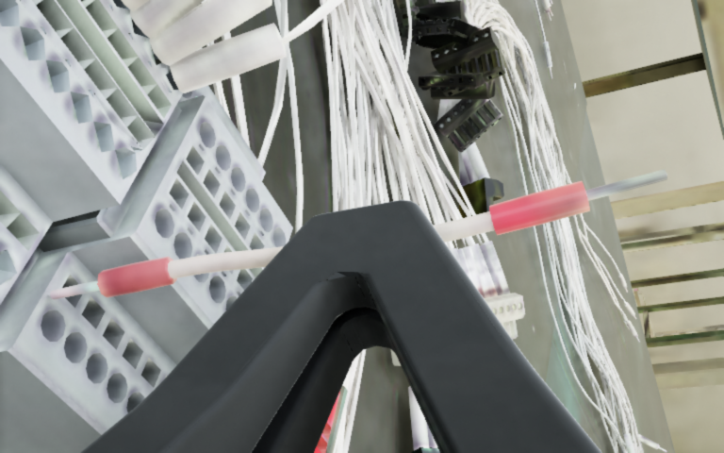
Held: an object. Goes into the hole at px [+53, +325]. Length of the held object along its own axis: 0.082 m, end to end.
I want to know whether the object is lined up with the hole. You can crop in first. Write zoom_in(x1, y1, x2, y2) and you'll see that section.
zoom_in(20, 143, 330, 453)
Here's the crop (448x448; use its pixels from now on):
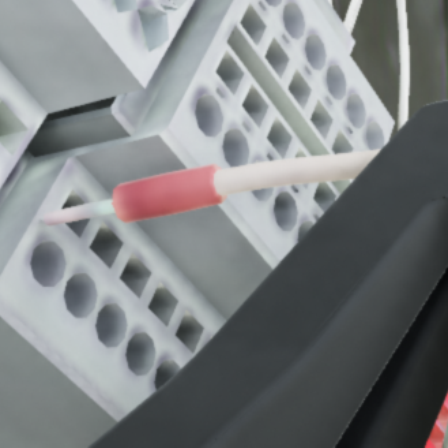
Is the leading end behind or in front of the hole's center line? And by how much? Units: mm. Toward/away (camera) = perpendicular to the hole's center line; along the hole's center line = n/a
In front, 0.2 mm
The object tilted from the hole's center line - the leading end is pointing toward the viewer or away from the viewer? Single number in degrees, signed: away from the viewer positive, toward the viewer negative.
-11.4
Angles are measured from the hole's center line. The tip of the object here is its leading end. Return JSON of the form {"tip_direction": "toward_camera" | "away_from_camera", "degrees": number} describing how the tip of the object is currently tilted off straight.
{"tip_direction": "toward_camera", "degrees": 11.4}
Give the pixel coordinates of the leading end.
(46, 219)
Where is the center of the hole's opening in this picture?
(48, 263)
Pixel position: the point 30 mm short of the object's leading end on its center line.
(336, 161)
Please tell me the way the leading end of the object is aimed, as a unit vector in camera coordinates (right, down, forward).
[-0.96, 0.19, 0.21]
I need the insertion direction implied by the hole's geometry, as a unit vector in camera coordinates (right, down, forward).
[-0.90, 0.18, 0.40]
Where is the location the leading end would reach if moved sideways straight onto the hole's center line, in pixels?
(55, 262)
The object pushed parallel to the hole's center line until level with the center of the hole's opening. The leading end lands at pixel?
(39, 221)
